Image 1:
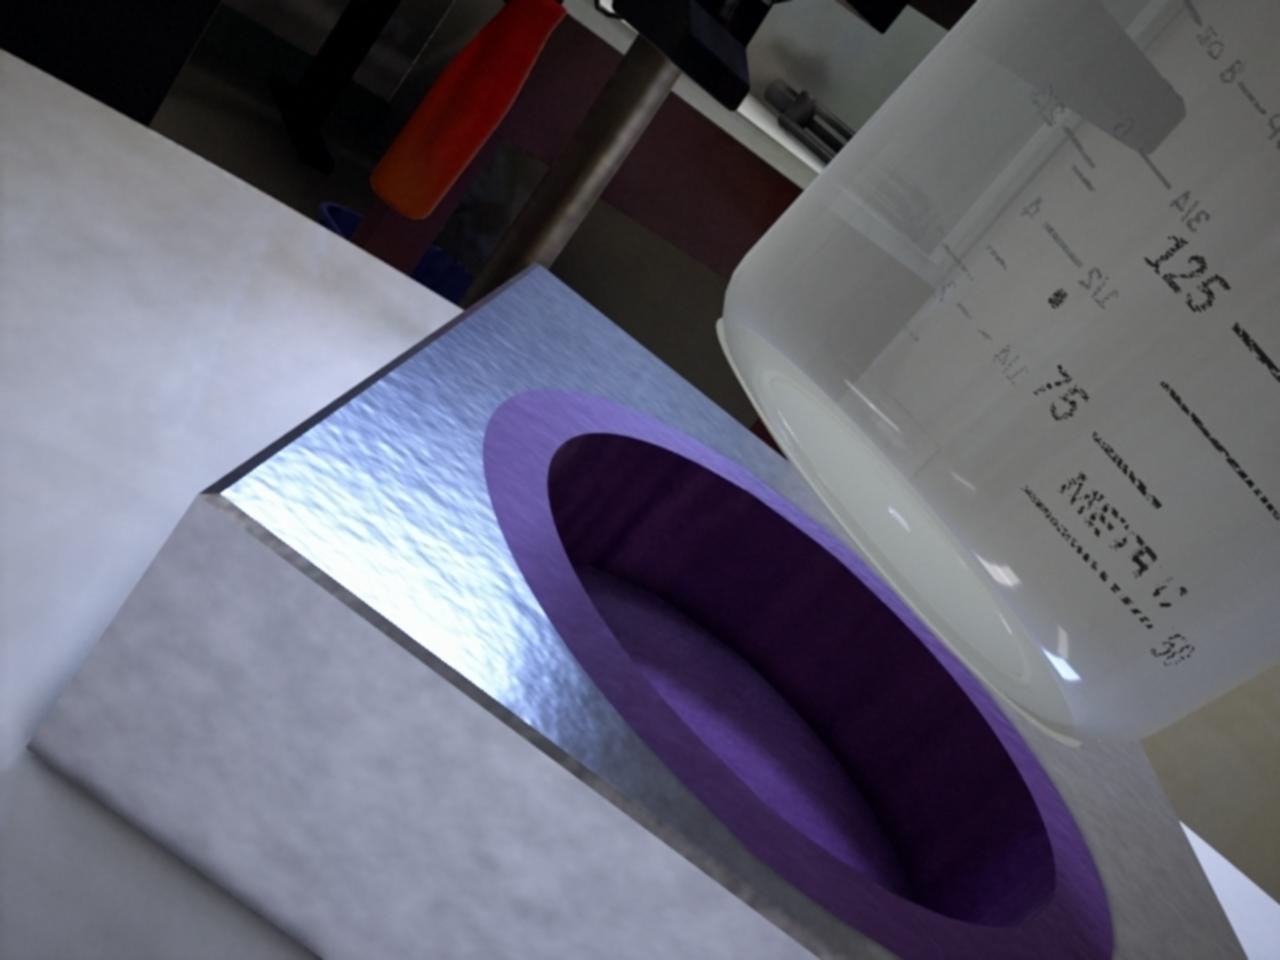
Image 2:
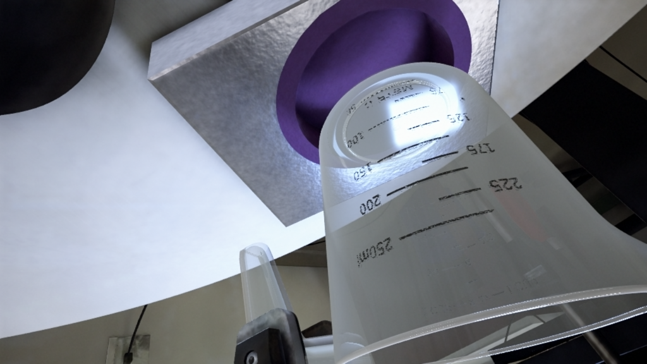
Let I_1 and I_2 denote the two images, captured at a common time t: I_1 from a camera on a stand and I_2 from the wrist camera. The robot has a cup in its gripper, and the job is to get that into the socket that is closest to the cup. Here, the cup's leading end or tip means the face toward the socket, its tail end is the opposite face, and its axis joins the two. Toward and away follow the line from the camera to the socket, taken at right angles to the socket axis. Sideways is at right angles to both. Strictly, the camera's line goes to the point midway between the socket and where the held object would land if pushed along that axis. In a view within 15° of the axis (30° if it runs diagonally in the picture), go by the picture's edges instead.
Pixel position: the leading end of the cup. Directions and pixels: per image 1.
(890, 526)

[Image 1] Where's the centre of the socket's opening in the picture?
(809, 649)

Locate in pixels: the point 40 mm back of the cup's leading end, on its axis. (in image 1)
(1182, 290)

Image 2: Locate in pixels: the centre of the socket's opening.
(375, 96)

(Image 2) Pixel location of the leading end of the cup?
(395, 125)

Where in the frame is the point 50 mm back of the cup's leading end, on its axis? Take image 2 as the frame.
(437, 228)

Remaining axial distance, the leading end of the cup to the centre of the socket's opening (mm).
16.1 mm

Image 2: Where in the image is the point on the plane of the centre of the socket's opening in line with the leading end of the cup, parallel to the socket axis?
(381, 103)

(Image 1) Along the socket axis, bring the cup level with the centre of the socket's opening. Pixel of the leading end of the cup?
(800, 622)

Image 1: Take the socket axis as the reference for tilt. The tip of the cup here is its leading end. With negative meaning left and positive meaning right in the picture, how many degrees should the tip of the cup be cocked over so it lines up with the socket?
7°

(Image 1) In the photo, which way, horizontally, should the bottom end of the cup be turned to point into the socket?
Right

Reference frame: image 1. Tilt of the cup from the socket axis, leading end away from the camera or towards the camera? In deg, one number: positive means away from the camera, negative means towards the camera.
-4

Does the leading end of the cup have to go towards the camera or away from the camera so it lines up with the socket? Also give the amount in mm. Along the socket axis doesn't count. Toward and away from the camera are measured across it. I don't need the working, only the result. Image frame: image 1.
towards, 4.7 mm

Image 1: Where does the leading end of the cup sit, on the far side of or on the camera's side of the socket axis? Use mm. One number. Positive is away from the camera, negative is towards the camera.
+4.7
